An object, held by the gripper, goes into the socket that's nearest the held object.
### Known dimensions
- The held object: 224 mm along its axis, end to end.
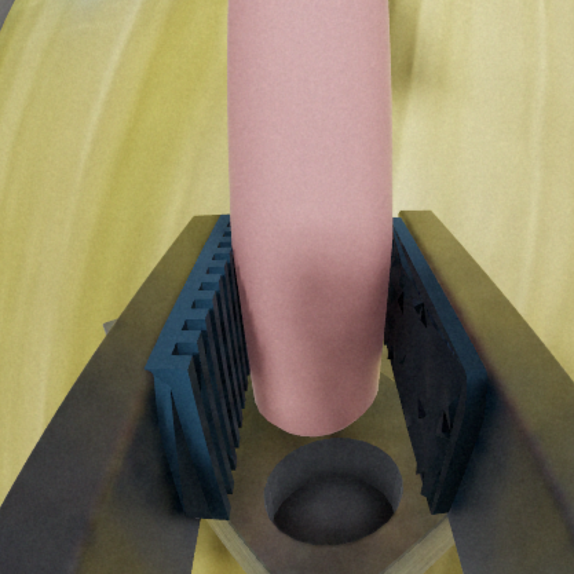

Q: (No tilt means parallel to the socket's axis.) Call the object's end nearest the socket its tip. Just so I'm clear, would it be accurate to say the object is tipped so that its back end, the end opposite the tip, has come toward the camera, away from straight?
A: Yes
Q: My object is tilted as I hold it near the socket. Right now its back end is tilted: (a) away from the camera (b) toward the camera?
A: b
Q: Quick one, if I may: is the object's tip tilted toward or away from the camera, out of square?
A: Away
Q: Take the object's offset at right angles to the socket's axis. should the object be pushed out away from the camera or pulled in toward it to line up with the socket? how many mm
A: pulled in toward the camera, 14.8 mm
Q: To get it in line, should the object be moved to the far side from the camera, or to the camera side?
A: To the camera side, 14.8 mm.
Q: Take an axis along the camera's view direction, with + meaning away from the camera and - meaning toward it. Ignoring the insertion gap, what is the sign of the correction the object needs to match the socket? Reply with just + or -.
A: -
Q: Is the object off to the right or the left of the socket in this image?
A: The left
